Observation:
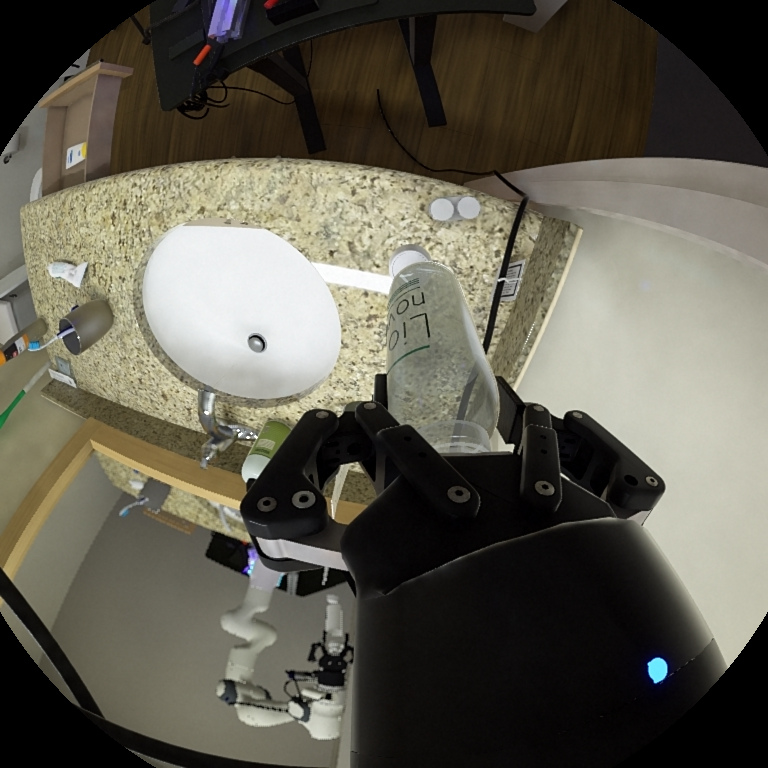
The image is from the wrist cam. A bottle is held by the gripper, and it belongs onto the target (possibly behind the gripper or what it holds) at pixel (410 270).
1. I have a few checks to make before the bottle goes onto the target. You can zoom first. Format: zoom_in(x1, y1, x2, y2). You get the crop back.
zoom_in(290, 190, 530, 430)
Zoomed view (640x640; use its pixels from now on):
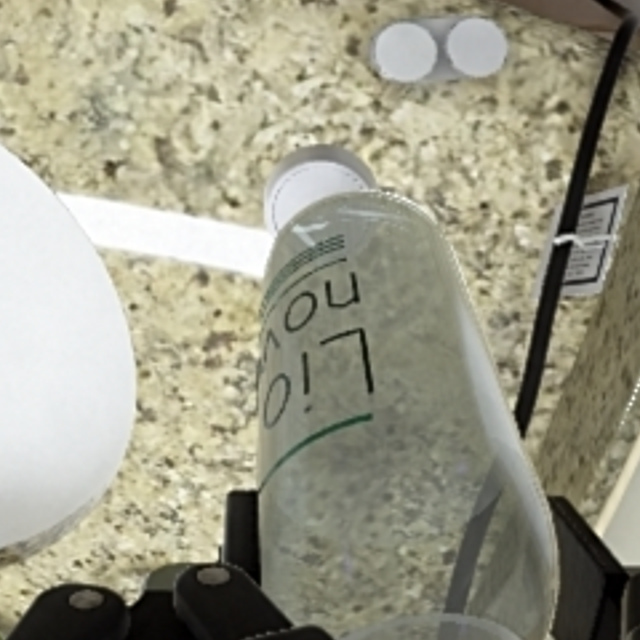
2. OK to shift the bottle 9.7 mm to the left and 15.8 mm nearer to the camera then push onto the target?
No. Swing the bottle's rear end 2° to the left and 15° nearer to the camera, pivoting on its leading end. Then make that move, and guide it straight on.
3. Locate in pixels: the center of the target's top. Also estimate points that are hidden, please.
[321, 213]
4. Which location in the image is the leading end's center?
[359, 271]
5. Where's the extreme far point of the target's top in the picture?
[326, 266]
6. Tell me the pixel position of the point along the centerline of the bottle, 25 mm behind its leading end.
[368, 320]
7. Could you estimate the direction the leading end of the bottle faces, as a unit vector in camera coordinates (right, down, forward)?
[0.01, -0.75, 0.66]
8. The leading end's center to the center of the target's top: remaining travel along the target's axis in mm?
Hard to tell from nearly end-on: about 0 to 20 mm. A look from the side would settle it.
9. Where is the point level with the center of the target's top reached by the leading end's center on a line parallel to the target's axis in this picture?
[358, 262]
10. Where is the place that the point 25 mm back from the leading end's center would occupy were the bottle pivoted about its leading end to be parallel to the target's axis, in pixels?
[363, 299]
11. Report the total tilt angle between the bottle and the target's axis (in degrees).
15
